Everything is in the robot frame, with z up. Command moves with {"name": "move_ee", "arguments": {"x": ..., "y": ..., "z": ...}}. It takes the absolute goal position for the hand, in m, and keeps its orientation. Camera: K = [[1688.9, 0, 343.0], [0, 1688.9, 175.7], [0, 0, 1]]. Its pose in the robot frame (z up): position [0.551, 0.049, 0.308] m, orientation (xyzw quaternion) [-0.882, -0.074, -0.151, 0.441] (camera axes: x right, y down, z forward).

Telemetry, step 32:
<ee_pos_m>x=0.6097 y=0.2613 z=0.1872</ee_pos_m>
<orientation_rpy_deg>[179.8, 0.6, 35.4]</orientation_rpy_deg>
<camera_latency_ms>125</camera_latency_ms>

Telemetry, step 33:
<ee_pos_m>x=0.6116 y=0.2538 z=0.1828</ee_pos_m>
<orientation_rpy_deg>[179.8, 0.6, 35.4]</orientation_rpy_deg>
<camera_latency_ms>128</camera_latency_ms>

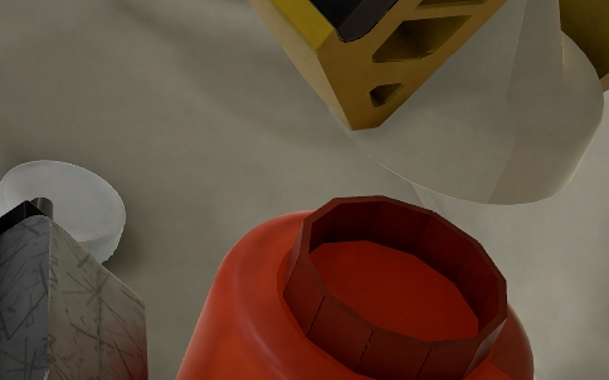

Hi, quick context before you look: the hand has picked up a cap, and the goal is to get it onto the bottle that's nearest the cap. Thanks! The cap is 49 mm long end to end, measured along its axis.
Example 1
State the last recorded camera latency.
128 ms
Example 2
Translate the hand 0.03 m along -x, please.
{"name": "move_ee", "arguments": {"x": 0.5816, "y": 0.2538, "z": 0.1828}}
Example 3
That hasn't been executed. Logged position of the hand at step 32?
x=0.6097 y=0.2613 z=0.1872
